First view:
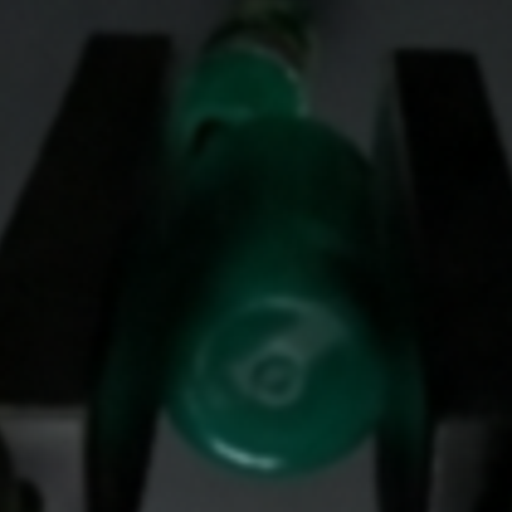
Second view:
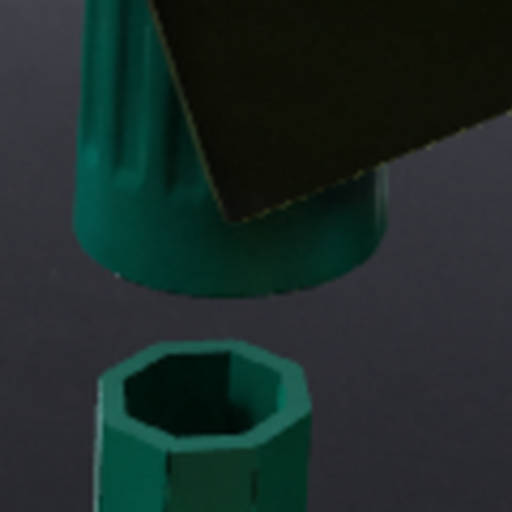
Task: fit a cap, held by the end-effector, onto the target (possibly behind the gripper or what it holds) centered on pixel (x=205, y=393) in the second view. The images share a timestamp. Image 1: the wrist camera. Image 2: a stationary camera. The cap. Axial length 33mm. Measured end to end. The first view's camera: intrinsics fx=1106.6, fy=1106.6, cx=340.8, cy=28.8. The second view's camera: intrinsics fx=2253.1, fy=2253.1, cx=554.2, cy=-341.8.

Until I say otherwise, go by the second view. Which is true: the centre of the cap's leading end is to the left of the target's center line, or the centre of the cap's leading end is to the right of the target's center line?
right

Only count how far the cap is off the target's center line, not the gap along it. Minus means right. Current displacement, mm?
-1.2 mm
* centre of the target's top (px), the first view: [219, 166]

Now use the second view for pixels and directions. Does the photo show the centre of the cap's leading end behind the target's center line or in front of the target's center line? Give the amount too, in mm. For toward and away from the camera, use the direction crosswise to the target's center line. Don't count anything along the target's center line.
6.5 mm in front

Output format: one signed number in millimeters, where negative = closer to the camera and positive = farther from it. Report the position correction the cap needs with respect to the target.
6.5
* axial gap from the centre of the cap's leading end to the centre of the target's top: 14.2 mm
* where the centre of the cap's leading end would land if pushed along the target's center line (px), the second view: [223, 454]
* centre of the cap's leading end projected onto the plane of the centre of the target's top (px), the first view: [286, 171]
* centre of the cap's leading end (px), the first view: [282, 209]
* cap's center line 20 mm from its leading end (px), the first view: [280, 293]
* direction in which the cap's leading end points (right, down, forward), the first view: [-0.05, -0.13, 0.99]

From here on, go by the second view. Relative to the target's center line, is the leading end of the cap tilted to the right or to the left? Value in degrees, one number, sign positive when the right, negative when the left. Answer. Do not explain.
1

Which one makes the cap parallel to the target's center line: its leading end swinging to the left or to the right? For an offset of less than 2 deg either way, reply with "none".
none
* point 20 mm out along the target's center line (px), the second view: [219, 77]
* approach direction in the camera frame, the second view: [-0.07, 0.98, 0.21]
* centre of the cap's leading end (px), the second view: [234, 222]

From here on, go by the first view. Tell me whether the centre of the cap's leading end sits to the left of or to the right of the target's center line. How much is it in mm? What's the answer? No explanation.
6.6 mm right

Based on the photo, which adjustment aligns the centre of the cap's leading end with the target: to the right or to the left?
left
